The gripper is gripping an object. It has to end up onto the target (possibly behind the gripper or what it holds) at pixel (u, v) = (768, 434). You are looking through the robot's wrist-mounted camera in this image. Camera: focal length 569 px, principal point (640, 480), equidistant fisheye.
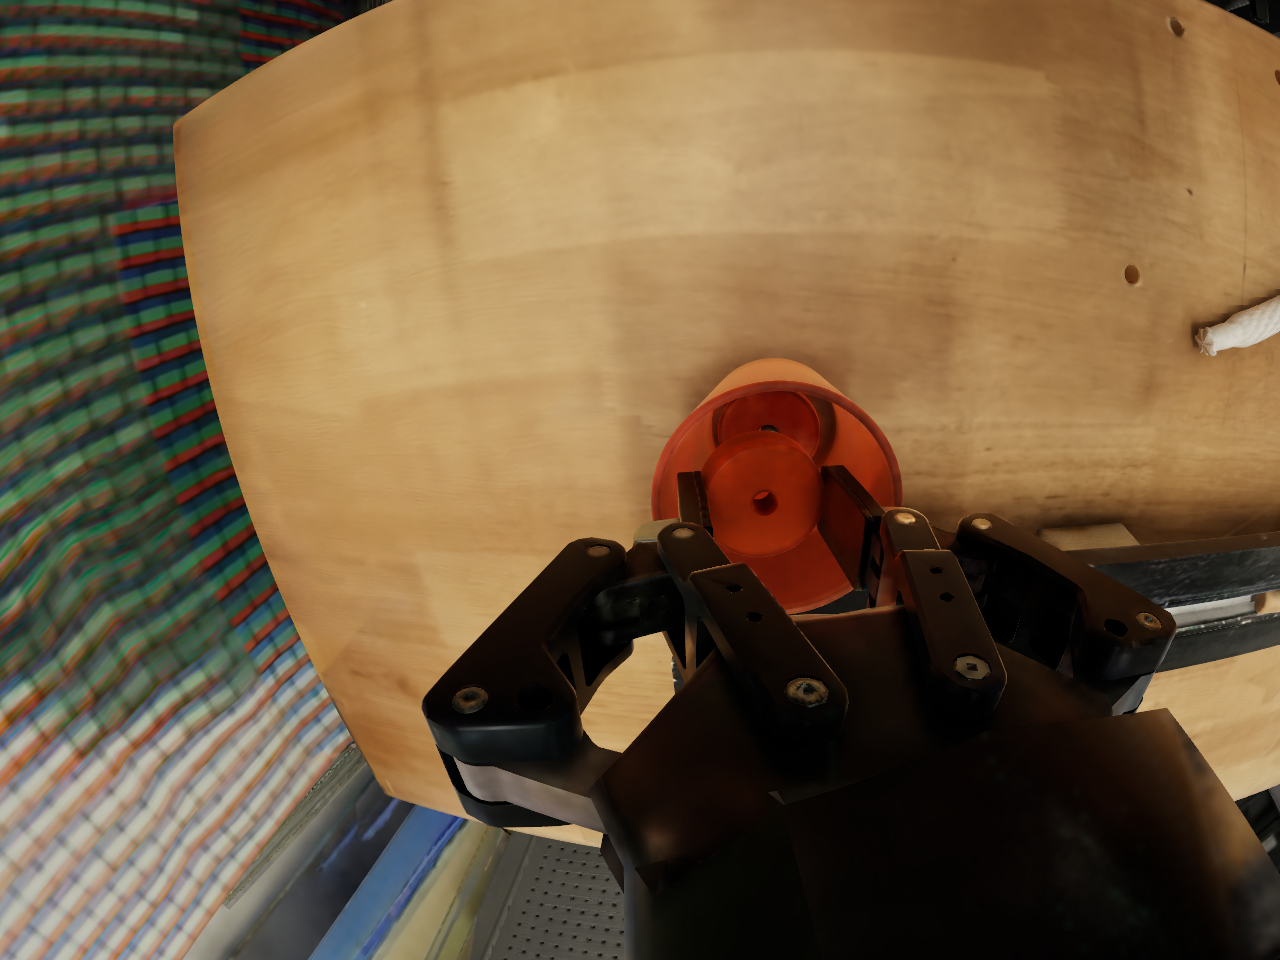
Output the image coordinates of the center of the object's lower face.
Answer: (758, 488)
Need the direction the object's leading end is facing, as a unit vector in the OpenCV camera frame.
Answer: [0.00, -0.38, 0.93]
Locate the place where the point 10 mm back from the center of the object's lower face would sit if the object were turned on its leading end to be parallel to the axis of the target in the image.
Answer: (757, 503)
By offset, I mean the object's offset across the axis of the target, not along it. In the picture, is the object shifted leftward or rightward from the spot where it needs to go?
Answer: It's shifted leftward.
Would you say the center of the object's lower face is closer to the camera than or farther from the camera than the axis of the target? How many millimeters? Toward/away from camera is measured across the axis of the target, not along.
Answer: 4 mm farther
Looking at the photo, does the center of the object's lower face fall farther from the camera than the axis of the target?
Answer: Yes
